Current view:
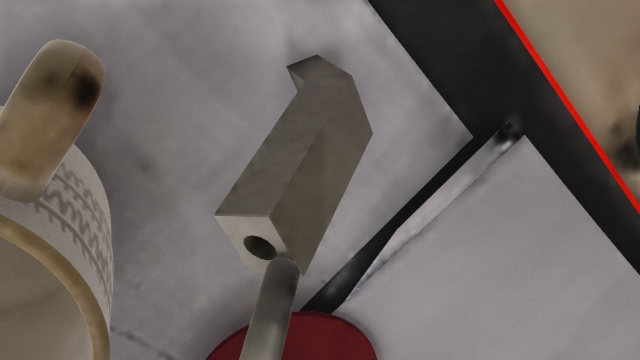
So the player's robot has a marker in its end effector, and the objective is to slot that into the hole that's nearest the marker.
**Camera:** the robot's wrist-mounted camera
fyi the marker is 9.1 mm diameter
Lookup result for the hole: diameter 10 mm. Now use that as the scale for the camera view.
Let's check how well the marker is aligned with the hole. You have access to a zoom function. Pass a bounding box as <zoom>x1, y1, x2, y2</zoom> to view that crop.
<zoom>200, 190, 370, 360</zoom>
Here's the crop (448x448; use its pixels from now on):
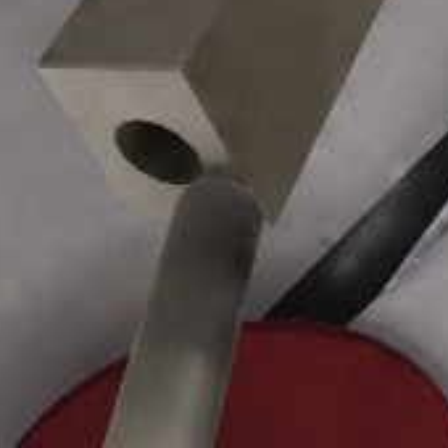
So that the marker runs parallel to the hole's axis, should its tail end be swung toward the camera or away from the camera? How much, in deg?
Away, 15 degrees
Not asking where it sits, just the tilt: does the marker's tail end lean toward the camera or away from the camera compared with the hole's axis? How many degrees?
Toward, 15 degrees
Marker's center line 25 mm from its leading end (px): (167, 413)
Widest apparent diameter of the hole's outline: 97 px
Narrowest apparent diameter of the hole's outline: 51 px
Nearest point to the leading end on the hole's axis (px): (147, 172)
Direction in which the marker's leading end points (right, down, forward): [0.13, -0.57, 0.81]
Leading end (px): (221, 208)
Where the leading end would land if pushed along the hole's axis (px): (231, 189)
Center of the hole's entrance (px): (158, 153)
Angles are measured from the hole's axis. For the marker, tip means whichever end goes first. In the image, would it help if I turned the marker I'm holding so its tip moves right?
Yes
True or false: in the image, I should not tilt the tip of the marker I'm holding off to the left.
True
